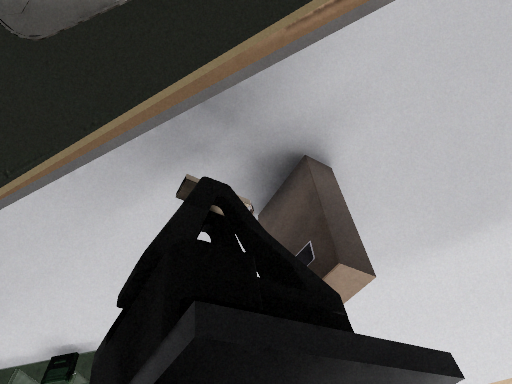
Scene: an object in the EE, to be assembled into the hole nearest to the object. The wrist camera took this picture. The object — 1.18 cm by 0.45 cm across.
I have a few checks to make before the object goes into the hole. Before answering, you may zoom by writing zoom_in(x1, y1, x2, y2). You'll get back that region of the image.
zoom_in(170, 140, 400, 370)
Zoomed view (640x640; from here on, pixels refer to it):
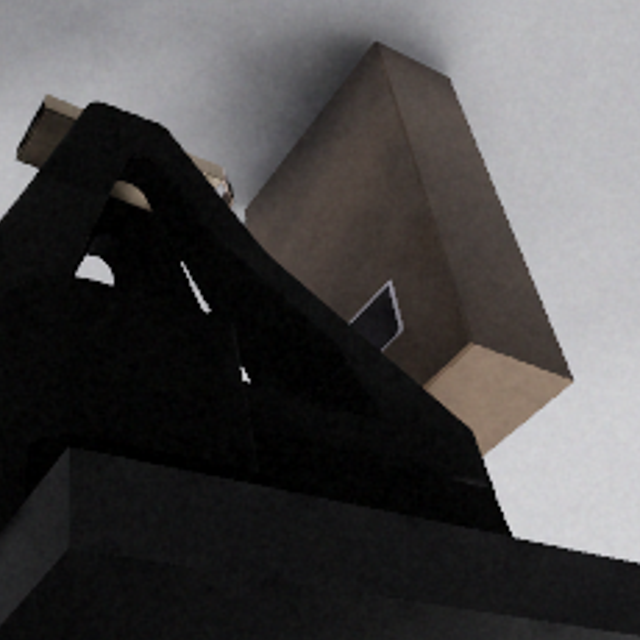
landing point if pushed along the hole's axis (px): (348, 253)
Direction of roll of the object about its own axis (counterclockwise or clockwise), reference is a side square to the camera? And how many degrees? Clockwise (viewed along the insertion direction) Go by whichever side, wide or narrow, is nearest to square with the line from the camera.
31.5 degrees clockwise
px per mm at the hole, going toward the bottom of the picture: 5.8
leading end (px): (226, 205)
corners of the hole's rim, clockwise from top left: (388, 284), (399, 330), (339, 390), (331, 343)
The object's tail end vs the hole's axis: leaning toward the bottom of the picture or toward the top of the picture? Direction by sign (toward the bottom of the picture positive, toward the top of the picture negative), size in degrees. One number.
-0.4
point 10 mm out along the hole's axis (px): (315, 320)
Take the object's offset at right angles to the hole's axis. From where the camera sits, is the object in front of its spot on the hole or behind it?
behind
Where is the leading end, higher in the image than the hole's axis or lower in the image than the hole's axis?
higher
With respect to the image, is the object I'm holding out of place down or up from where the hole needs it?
up
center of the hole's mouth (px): (363, 337)
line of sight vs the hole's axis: 58.1 degrees
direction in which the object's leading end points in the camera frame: [0.85, 0.37, 0.37]
